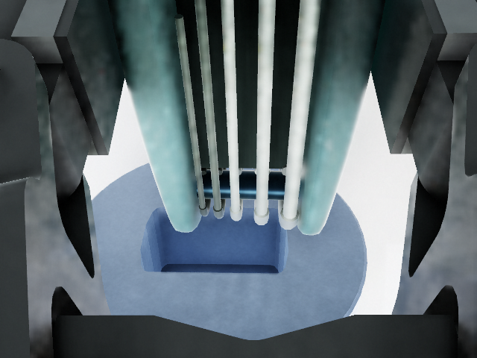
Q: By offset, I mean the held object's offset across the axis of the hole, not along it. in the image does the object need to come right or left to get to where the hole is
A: left
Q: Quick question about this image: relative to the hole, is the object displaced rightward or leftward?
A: It's displaced rightward.
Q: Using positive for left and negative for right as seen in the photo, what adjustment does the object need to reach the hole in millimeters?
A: +9.0 mm
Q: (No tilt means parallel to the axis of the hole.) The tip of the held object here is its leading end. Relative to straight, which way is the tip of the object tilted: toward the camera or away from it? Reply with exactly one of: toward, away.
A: away
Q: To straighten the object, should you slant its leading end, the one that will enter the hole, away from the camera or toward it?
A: toward
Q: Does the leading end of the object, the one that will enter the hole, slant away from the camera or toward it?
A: away
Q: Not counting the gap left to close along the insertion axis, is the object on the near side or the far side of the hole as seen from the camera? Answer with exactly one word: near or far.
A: near
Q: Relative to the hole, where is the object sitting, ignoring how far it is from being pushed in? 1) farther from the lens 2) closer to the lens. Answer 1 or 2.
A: 2
